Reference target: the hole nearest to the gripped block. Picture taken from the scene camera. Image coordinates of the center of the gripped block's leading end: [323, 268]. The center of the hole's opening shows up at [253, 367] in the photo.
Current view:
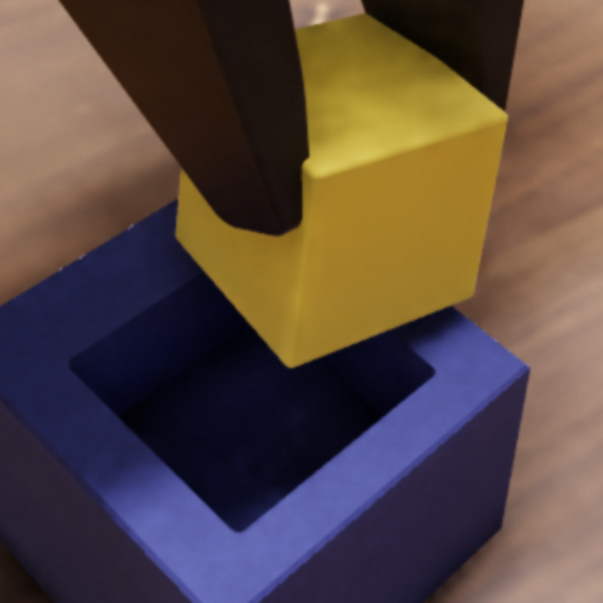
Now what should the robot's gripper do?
Swing the gripped block's upper end 4° left and 10° closer to the camera, pivoting on its lower end. Turn it 10° counterclockwise, as seen from its upper end. Shift the gripped block 7.2 mm left and 11.3 mm closer to the camera. Then slide it straight in.
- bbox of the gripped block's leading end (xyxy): [172, 181, 475, 372]
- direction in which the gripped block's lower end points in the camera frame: [-0.16, 0.89, 0.43]
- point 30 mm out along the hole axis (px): [256, 165]
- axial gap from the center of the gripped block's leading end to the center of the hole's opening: 3.0 mm
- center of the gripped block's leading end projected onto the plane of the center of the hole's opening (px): [322, 286]
